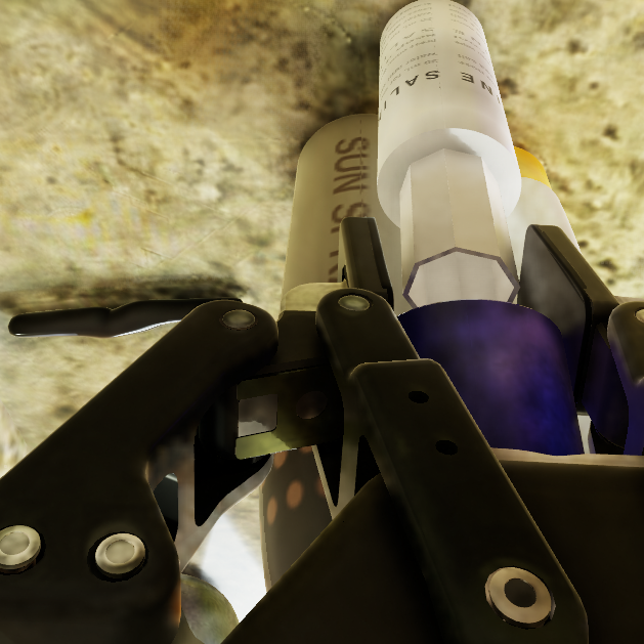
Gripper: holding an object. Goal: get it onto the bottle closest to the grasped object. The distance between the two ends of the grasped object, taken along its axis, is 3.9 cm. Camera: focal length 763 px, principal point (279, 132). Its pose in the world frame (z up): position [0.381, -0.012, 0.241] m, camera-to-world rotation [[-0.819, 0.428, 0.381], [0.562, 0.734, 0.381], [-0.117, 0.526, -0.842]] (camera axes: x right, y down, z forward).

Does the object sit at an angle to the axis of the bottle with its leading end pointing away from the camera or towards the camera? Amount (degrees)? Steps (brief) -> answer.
Leading end at (465, 345)
10 mm back along its center line: (471, 395)
If it were straight, that would be at (470, 387)
The difference has a component of 10.0 px away from the camera
At about 3.73 px/mm, that's 10.0 / 3.73 = 2.7 mm
Its rear end leans asin(2.7 / 10) = 16° that way, so its leading end points towards the camera
Answer: 16° towards
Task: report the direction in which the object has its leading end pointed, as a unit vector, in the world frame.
[-0.10, -0.25, -0.96]
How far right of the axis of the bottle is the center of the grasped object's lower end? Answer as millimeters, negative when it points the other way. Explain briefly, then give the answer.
Leading end at (465, 345), bottle at (460, 291)
Gap along the axis ≈ 14.4 mm
Pushed straight on, it lands at (459, 292)
Its miss has a component of 0.9 px left
Scale that way ≈ 4.94 px/mm
Offset = 0.9 / 4.94 = 0.2 mm
Answer: -0.2
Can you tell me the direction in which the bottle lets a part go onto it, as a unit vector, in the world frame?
[0.00, 0.00, -1.00]
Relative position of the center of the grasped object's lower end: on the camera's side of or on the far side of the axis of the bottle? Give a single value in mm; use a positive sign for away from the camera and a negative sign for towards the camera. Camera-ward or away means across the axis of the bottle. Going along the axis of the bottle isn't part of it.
0.4
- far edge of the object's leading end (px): (470, 385)
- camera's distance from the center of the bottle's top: 16.6 cm
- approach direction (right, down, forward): [0.12, -0.53, 0.84]
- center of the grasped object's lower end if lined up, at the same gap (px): (466, 344)
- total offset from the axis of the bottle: 0.4 mm
